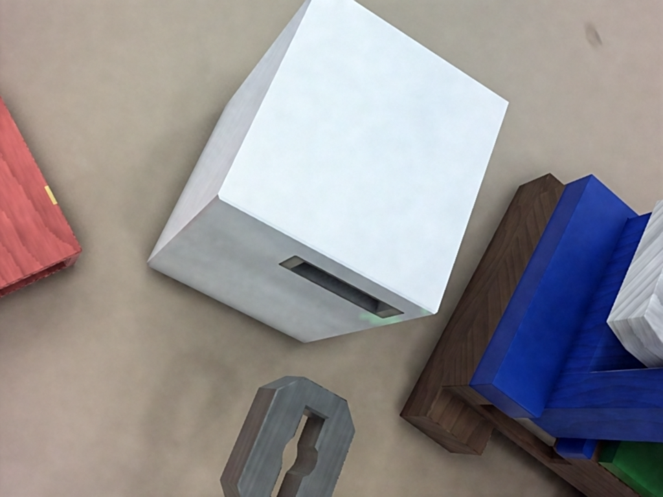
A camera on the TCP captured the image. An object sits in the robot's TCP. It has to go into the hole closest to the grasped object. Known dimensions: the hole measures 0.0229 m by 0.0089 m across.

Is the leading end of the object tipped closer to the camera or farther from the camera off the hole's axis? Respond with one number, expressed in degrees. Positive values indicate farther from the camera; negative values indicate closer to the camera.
1
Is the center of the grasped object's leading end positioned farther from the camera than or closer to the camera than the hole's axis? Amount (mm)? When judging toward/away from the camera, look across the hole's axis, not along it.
2.9 mm farther
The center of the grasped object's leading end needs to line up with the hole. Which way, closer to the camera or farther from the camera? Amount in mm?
2.9 mm closer
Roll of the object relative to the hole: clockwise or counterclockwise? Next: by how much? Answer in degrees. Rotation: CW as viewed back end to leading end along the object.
12° clockwise
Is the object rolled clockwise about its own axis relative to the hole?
Yes
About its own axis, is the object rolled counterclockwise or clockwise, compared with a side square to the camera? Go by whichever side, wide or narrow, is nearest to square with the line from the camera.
Clockwise
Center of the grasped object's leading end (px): (316, 388)
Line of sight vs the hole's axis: 72°
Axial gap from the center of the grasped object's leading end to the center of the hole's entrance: 22.0 mm
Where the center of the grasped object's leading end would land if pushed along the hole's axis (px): (351, 297)
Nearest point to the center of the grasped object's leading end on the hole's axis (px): (304, 380)
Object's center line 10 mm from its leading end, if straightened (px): (299, 432)
